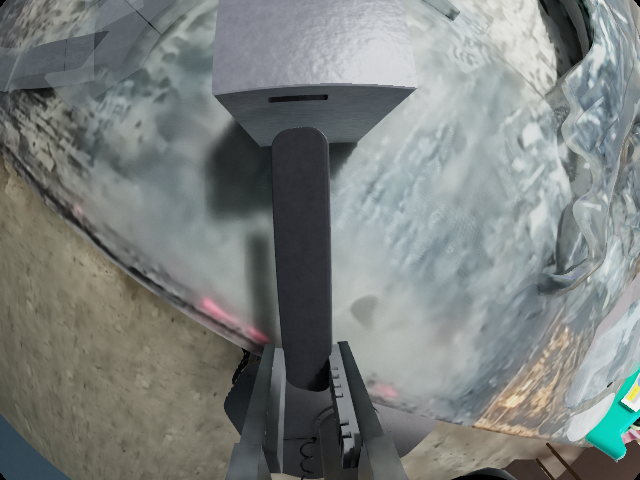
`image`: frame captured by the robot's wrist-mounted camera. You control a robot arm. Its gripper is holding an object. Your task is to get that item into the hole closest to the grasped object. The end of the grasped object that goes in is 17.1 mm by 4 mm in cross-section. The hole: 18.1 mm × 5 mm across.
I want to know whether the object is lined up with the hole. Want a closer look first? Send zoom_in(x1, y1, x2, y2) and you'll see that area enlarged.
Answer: zoom_in(150, 20, 460, 330)
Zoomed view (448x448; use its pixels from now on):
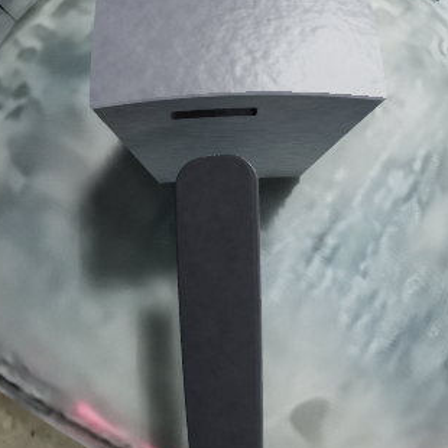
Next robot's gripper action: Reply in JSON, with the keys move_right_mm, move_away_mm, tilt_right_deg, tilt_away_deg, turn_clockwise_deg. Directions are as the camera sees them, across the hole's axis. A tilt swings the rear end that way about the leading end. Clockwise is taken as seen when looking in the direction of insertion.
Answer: {"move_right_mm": 0.0, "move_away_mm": 0.3, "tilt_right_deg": 2, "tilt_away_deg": 0, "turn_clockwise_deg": 19}
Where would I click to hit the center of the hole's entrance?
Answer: [213, 113]
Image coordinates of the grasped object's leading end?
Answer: [215, 156]
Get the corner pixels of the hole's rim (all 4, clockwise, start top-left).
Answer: [168, 112], [258, 107], [256, 115], [171, 119]
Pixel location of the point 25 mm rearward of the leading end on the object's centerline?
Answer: [218, 278]
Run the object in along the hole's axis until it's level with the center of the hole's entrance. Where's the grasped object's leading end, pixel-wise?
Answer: [213, 112]
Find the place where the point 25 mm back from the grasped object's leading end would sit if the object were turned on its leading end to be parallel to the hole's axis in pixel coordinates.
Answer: [221, 278]
